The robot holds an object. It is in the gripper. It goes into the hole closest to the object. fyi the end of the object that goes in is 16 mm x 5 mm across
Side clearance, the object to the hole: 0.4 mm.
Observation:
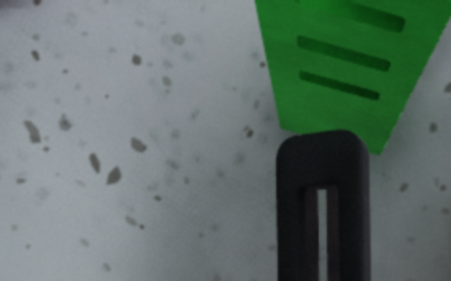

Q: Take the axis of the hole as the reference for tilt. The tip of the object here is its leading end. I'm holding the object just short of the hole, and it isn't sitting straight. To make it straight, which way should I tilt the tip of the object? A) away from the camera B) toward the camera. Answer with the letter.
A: B
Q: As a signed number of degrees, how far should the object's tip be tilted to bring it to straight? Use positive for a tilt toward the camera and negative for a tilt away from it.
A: +4.4°
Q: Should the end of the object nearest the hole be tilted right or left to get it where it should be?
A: right
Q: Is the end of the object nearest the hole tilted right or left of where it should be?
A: left
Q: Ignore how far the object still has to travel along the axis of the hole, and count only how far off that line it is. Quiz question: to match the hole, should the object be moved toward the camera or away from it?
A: Away from it
